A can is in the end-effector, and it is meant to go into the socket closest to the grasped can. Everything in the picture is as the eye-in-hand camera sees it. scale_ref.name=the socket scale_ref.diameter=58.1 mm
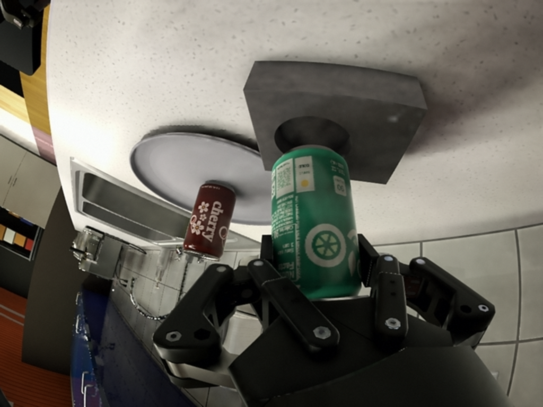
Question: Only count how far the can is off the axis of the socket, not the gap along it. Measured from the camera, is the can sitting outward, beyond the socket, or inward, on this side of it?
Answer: Outward
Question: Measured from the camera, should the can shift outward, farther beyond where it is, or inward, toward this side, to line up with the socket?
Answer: Inward
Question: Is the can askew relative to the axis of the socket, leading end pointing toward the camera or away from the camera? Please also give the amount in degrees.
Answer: away, 1°
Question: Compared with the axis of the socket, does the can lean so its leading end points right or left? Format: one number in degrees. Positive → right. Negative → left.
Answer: -10
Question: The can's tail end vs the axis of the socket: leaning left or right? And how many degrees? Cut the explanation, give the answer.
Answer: right, 10°
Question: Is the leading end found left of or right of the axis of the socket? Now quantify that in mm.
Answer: left, 0.9 mm
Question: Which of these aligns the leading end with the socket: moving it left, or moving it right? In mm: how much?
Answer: right, 0.9 mm
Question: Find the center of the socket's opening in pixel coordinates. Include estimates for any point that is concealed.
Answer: (312, 143)
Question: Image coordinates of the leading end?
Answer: (309, 162)
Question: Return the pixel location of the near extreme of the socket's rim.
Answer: (315, 116)
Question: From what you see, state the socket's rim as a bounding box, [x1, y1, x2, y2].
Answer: [274, 116, 351, 164]
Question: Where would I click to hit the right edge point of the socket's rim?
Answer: (351, 148)
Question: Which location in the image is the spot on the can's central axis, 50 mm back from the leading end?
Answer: (313, 224)
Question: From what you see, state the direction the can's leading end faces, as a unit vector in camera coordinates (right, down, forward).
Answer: [0.01, -0.91, 0.41]
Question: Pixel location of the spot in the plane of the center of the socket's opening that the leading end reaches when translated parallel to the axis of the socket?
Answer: (310, 153)
